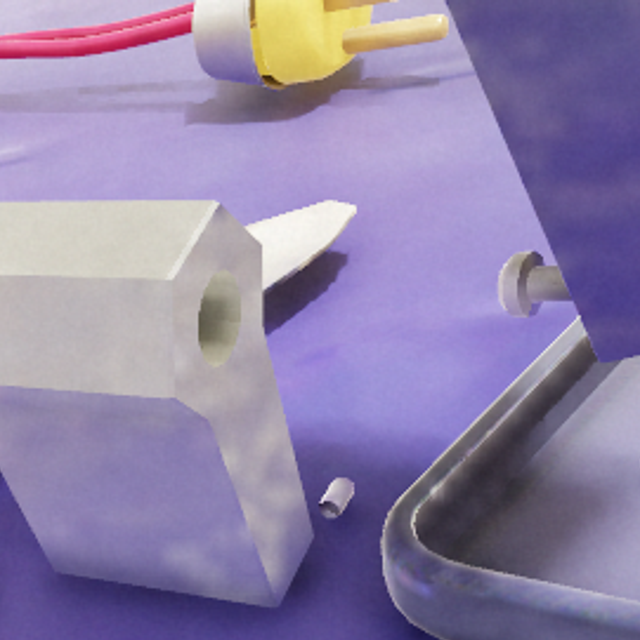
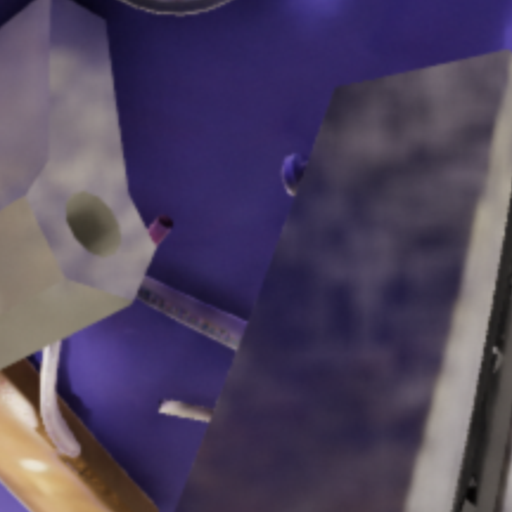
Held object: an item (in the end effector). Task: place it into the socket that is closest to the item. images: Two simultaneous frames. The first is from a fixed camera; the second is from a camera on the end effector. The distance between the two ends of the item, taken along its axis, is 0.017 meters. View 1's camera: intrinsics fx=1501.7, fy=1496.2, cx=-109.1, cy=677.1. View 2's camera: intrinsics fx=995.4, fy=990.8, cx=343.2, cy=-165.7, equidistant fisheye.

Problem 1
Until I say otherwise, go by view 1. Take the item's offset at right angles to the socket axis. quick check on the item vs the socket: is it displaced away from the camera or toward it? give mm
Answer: toward the camera, 6.7 mm
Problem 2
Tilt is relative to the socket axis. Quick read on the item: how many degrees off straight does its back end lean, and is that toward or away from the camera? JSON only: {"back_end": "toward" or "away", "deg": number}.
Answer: {"back_end": "toward", "deg": 9}
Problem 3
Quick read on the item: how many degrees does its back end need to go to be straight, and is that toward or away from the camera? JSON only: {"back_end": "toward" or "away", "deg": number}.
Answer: {"back_end": "away", "deg": 9}
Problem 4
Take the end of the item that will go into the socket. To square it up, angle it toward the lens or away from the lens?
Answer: Toward the lens
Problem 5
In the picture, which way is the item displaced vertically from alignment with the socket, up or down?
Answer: Up
